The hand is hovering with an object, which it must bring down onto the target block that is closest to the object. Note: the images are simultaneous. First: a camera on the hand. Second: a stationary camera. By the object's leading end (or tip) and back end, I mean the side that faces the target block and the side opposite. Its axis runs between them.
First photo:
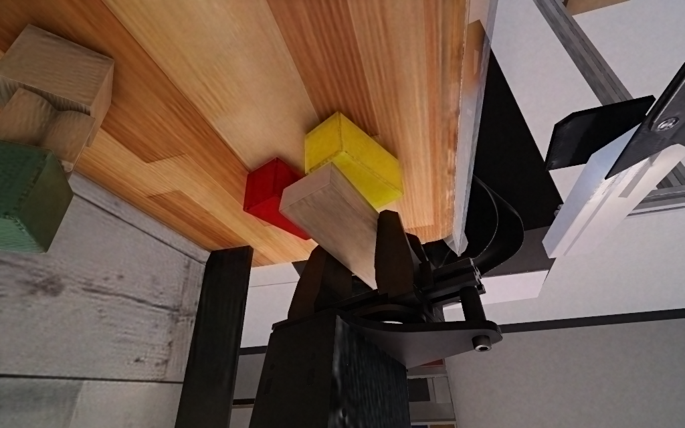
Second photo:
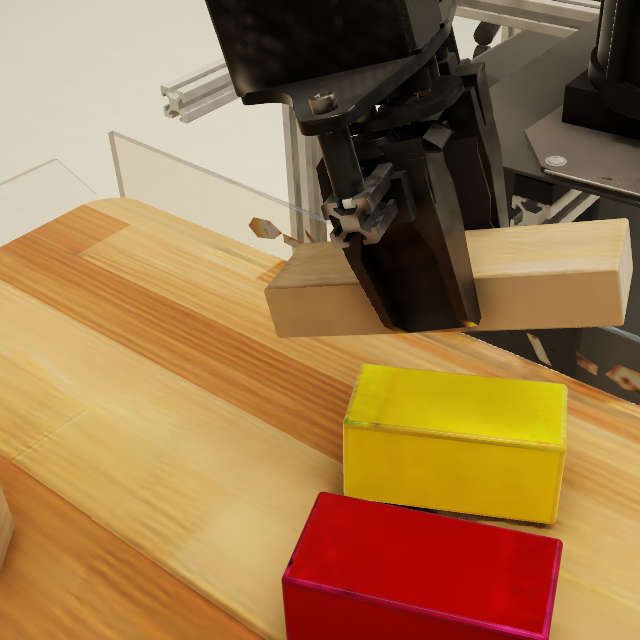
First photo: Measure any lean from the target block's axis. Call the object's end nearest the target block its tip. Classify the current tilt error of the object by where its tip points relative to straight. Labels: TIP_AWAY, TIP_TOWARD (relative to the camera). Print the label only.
TIP_AWAY
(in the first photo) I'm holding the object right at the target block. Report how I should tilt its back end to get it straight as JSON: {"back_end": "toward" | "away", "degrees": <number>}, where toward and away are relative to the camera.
{"back_end": "away", "degrees": 13.8}
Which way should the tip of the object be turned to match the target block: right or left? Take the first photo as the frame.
Left
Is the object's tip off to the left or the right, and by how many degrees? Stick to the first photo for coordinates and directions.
The right, 2.5°
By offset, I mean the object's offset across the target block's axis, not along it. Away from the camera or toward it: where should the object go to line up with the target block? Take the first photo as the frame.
Away from it
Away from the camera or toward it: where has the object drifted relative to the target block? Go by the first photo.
Toward it
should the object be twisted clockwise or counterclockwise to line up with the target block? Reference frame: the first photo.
counterclockwise
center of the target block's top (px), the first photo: (358, 186)
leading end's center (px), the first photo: (361, 229)
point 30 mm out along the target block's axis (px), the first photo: (361, 232)
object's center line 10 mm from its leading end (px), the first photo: (362, 244)
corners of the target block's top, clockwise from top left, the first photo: (303, 174), (341, 150), (405, 196), (370, 213)
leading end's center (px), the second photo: (450, 305)
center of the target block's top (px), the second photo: (457, 401)
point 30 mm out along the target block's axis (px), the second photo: (461, 313)
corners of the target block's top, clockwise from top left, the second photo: (360, 360), (568, 381), (567, 449), (341, 423)
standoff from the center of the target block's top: 30.4 mm
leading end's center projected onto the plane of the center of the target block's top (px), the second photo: (446, 395)
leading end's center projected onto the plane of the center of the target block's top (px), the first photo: (357, 182)
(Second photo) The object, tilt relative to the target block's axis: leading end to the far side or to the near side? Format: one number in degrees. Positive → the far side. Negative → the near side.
-7.3
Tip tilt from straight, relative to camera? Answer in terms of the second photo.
7.3° toward the camera.
